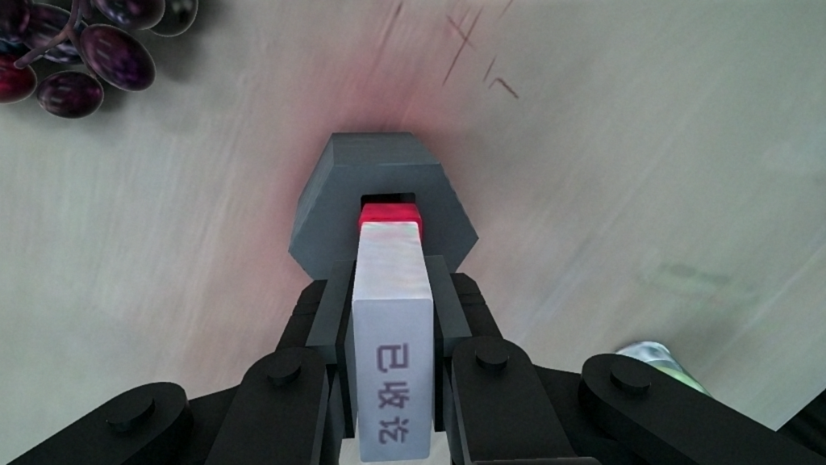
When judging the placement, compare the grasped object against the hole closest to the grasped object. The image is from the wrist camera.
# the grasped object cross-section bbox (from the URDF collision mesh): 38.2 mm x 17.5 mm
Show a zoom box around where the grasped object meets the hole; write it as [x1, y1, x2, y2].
[140, 5, 600, 465]
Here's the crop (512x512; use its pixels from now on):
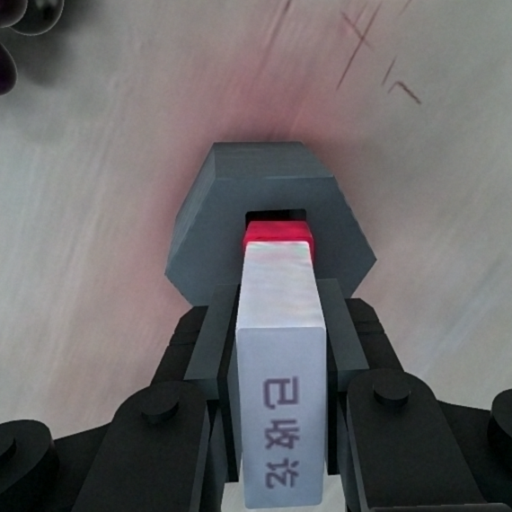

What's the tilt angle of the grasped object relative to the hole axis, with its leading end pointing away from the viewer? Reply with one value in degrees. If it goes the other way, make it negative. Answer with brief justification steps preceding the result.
Leading end at (278, 281)
50 mm back along its center line: (280, 369)
If it were straight, that would be at (315, 404)
The difference has a component of 39.0 px toward the viewer
At about 3.7 px/mm, that's 39.0 / 3.7 = 10.5 mm
Its rear end leans asin(10.5 / 50) = 12° that way, so its leading end points away from the viewer
Answer: +12

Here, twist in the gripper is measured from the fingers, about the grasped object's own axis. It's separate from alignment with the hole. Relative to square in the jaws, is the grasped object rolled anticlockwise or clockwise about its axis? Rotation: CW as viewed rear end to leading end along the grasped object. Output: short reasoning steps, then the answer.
Across its leading end, its midline runs from (250, 281) to (306, 280)
Square in the fingers, that would run from (250, 282) to (306, 279)
So it's rolled about 2° clockwise
Answer: Clockwise

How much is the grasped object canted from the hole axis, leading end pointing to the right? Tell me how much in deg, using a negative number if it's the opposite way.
+5

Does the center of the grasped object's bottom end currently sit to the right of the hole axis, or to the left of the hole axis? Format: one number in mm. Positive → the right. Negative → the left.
-0.6

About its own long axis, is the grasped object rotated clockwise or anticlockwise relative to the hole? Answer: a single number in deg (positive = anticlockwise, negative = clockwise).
-1

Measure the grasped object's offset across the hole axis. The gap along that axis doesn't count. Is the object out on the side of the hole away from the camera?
Yes

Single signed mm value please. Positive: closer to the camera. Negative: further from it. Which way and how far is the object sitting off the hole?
-1.9
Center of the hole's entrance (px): (276, 267)
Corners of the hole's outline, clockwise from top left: (245, 211), (307, 208), (303, 315), (249, 321)
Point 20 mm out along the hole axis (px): (287, 302)
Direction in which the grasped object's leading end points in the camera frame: [-0.07, -0.27, 0.96]
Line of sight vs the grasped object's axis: 20°
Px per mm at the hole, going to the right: 3.1
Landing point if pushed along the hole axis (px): (276, 273)
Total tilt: 13°
